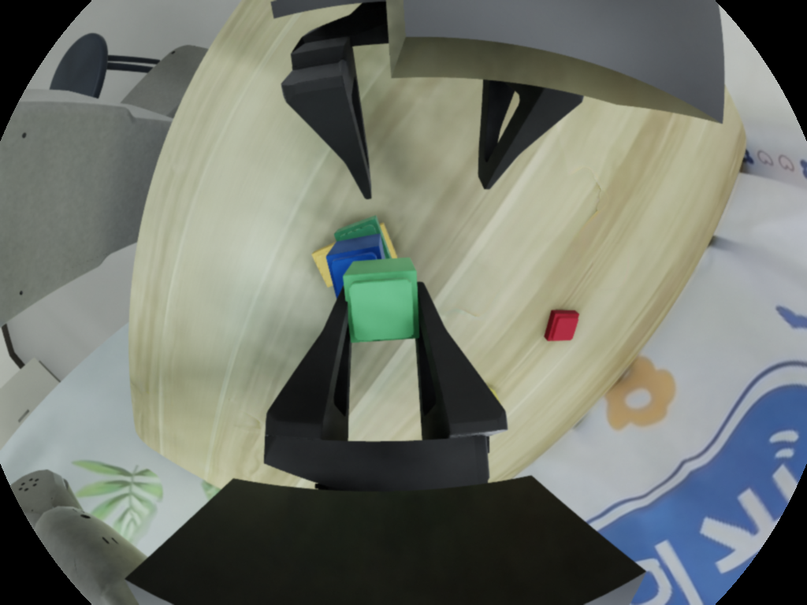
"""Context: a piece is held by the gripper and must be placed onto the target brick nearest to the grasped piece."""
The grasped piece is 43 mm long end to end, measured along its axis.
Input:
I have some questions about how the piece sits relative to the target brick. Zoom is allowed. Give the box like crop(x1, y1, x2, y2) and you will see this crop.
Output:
crop(300, 220, 470, 390)
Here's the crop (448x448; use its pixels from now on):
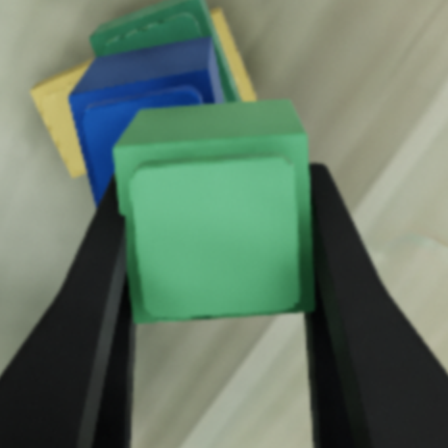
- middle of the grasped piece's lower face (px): [219, 176]
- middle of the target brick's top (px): [149, 156]
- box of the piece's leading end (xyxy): [138, 98, 297, 251]
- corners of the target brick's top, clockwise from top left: [76, 110], [198, 87], [220, 201], [105, 221]
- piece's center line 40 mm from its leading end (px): [216, 235]
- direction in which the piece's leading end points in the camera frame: [-0.05, -0.29, 0.95]
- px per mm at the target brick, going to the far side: 4.3
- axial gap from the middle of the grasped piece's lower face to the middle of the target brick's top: 4.6 mm

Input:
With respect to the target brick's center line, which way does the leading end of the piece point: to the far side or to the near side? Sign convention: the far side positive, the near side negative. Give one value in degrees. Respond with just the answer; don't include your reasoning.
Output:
7

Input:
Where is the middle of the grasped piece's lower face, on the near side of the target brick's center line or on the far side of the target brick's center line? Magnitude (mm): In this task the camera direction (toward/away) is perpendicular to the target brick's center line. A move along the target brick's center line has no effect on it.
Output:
far side, 0.6 mm

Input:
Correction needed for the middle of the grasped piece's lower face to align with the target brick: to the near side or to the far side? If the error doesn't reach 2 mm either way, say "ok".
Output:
ok

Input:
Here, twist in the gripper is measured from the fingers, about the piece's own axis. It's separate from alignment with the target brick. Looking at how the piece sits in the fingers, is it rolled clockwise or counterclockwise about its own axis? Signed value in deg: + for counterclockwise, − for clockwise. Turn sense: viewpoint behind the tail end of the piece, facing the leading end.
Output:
4

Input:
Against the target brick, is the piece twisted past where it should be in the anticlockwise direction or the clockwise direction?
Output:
clockwise

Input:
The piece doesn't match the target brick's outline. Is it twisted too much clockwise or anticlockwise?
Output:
clockwise

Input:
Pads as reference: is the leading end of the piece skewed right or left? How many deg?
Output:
right, 1°

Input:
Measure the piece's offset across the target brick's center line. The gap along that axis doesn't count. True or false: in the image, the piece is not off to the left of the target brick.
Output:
True

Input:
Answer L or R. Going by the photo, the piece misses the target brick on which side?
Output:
R

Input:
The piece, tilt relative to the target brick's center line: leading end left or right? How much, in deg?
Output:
right, 1°
